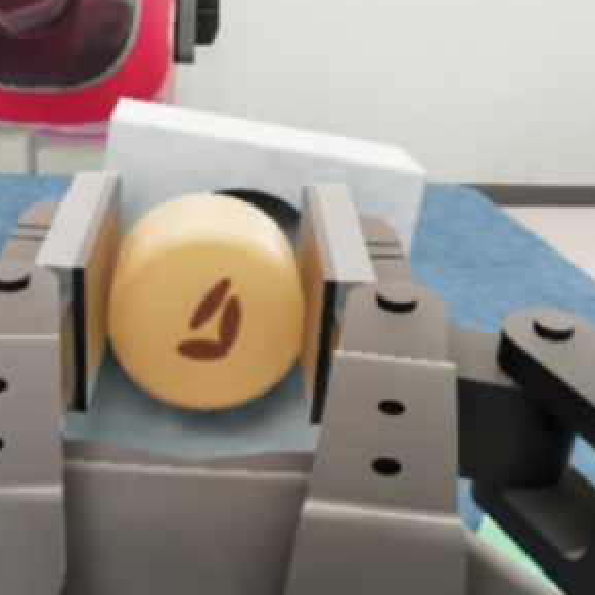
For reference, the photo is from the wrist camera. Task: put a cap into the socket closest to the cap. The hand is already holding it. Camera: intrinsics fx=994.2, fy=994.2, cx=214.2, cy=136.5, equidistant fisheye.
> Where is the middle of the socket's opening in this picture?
(237,278)
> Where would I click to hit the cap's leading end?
(205,279)
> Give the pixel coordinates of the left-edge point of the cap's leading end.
(114,288)
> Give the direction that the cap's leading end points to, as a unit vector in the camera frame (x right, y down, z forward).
[-0.02, -0.26, 0.97]
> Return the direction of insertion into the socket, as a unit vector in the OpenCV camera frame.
[-0.02, -0.17, 0.99]
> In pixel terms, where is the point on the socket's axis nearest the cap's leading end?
(239,290)
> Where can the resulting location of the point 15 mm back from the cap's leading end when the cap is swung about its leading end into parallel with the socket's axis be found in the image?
(207,310)
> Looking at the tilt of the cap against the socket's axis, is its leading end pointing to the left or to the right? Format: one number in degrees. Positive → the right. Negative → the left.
1
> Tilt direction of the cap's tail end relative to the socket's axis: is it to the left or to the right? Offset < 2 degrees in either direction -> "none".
none
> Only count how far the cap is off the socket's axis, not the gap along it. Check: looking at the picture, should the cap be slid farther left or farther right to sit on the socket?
Farther right
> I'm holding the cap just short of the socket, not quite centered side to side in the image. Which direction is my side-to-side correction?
Rightward.
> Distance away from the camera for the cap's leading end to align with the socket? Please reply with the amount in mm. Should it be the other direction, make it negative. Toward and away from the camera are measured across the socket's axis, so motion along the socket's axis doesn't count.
2.5
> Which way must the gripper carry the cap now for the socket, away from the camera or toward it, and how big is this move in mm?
Away from the camera, 2.5 mm.
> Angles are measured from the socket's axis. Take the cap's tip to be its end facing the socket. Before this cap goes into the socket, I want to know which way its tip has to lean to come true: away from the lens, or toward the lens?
Away from the lens
